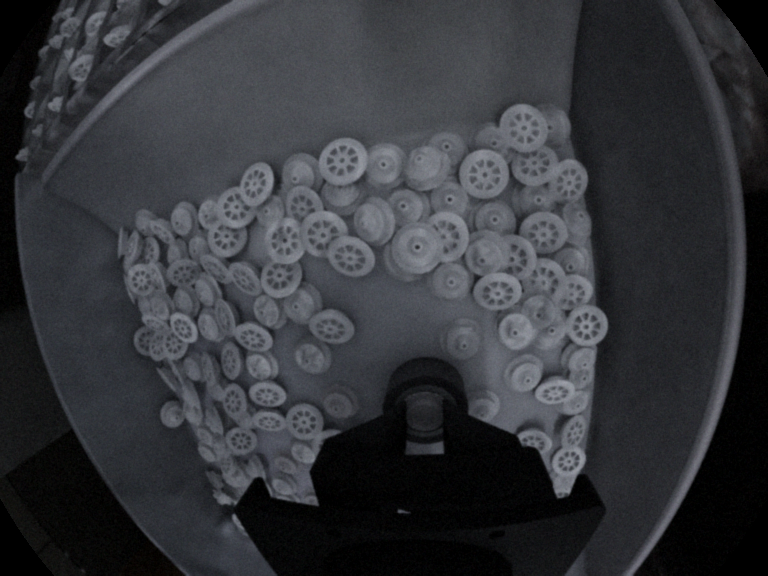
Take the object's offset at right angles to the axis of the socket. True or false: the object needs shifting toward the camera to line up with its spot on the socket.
False

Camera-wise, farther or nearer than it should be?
Nearer

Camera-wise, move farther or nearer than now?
Farther

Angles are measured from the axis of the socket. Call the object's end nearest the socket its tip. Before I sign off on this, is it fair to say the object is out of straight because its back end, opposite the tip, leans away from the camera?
Yes
